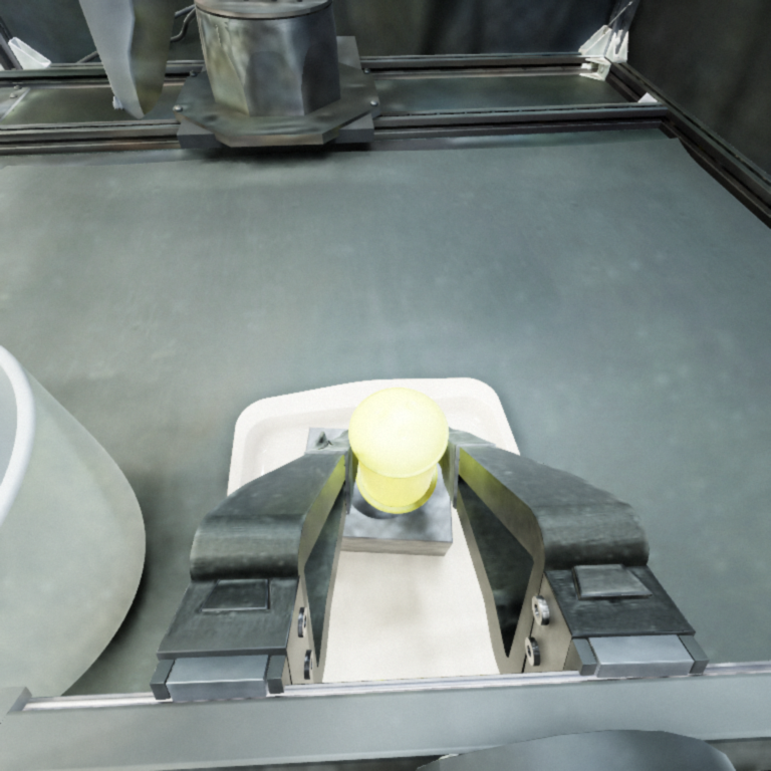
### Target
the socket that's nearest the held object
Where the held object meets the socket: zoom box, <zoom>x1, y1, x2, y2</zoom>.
<zoom>300, 380, 490, 570</zoom>
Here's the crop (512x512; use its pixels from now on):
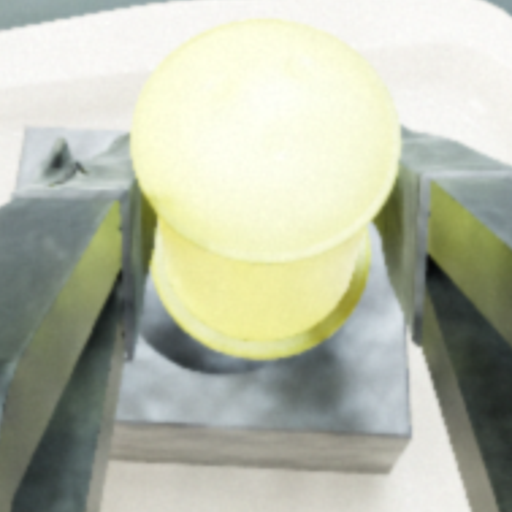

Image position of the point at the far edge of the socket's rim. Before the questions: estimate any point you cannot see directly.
(230, 173)

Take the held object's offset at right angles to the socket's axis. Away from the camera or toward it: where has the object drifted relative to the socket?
Toward it

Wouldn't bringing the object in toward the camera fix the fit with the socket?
No

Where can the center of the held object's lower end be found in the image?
(259, 248)

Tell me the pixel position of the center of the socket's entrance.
(223, 268)

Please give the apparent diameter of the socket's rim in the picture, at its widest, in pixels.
210

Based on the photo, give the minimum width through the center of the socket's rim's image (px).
200

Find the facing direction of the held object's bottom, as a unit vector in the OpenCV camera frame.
[0.00, 0.53, 0.85]

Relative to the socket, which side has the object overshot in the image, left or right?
Right

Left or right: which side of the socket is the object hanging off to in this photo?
right

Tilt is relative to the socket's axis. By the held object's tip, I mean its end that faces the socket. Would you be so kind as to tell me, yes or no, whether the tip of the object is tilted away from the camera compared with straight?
Yes

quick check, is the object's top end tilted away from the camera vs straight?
no

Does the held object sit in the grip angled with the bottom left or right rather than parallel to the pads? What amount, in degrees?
1.2° right

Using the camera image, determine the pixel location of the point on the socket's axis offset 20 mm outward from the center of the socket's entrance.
(224, 220)

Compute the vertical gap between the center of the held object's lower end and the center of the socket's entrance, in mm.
14

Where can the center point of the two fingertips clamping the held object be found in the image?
(259, 140)

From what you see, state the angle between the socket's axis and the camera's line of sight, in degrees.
21.1

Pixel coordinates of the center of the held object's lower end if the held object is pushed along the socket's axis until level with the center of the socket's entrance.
(256, 281)
